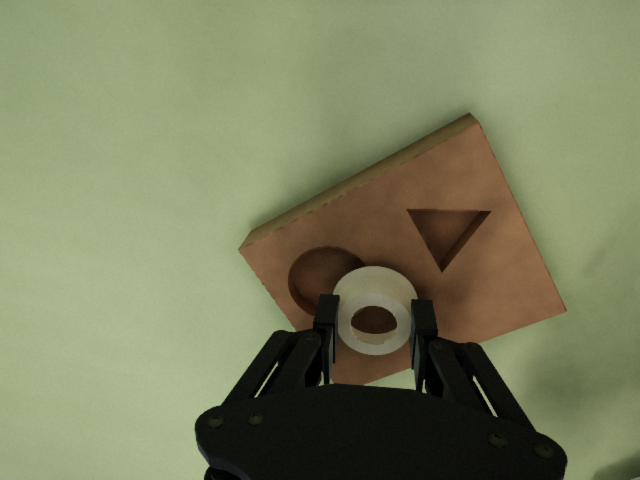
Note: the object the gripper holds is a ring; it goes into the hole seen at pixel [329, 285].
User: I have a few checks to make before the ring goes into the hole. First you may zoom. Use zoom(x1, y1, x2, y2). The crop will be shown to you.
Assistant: zoom(270, 130, 530, 390)
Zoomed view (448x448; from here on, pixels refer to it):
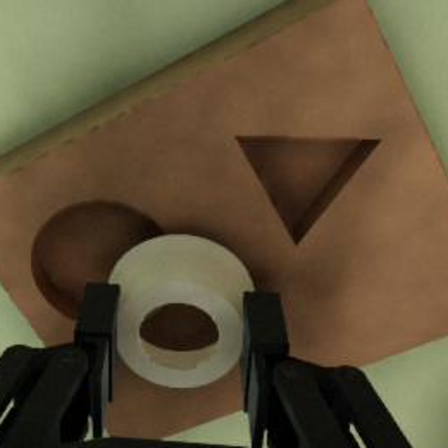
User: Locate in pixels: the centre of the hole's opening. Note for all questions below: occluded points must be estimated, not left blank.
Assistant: [103, 267]
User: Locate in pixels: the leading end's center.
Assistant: [179, 298]
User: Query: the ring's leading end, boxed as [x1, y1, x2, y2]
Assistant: [107, 233, 254, 358]
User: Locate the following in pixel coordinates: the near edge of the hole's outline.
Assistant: [110, 201]
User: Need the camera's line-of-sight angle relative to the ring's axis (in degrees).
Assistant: 33
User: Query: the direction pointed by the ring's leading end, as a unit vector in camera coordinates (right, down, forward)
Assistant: [0.13, -0.43, 0.90]
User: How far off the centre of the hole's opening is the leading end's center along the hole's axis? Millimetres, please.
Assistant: 6.4 mm
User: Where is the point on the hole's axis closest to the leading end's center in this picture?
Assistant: [100, 280]
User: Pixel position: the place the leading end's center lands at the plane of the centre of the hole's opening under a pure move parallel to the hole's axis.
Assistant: [180, 284]
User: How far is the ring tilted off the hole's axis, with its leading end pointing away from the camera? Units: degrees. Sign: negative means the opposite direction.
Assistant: 0
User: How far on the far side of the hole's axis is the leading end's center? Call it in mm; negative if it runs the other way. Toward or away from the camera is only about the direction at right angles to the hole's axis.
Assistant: 1.8
